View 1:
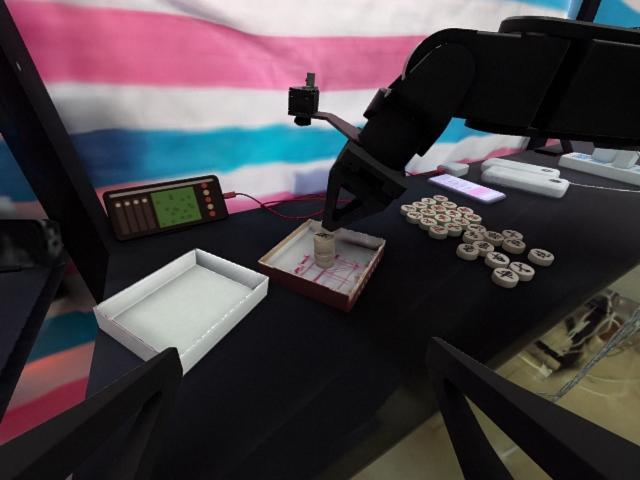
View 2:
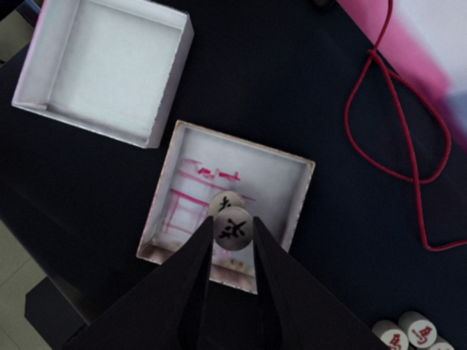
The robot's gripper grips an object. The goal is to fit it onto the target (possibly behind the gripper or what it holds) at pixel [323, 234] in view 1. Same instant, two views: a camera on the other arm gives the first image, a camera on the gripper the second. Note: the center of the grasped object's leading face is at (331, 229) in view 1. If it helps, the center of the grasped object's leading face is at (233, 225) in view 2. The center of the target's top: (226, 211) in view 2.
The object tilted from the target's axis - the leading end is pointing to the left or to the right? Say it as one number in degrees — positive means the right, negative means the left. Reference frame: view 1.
-1
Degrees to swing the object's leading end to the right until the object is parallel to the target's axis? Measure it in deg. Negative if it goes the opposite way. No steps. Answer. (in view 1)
1
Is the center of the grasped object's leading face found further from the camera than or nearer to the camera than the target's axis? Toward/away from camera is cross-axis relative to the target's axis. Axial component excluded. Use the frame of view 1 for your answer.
further
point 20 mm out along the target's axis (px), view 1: (324, 220)
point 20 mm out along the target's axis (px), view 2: (224, 218)
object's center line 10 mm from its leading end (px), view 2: (233, 230)
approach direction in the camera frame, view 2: [0.01, 0.00, 1.00]
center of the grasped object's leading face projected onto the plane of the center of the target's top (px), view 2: (233, 222)
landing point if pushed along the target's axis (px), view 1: (331, 233)
